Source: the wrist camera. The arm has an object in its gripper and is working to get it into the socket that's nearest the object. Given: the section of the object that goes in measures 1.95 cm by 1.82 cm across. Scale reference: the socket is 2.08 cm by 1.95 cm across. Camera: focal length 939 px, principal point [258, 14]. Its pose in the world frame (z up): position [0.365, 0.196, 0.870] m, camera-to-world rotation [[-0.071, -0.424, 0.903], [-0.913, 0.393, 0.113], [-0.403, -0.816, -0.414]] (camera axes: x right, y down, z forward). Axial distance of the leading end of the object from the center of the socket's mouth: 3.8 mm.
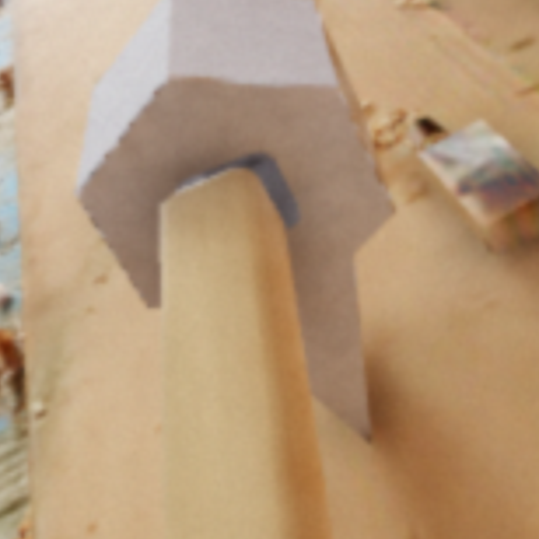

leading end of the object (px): [221, 207]
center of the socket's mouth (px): [238, 204]
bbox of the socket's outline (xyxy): [167, 146, 306, 259]
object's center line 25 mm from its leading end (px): [230, 306]
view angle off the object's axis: 40 deg
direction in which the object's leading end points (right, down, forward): [-0.09, -0.47, 0.88]
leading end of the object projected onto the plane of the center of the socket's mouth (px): [221, 195]
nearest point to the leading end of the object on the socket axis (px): [239, 216]
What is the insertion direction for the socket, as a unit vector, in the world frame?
[1.00, 0.00, 0.00]
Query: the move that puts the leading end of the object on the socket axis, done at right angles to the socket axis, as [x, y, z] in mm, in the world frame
[0.0, -2.1, -3.4]
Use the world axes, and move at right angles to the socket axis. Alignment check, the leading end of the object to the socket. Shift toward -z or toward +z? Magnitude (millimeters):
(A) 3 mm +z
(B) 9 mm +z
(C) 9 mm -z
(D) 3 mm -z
D
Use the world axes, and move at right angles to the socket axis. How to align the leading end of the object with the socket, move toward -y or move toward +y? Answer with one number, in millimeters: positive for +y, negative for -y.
-2
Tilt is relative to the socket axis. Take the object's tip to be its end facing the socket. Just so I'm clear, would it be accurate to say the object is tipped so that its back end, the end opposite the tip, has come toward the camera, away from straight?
No
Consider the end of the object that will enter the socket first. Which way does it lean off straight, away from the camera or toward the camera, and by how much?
Toward the camera, 3°
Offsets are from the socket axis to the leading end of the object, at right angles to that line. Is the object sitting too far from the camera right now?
No
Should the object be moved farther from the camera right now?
Yes
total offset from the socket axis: 4 mm
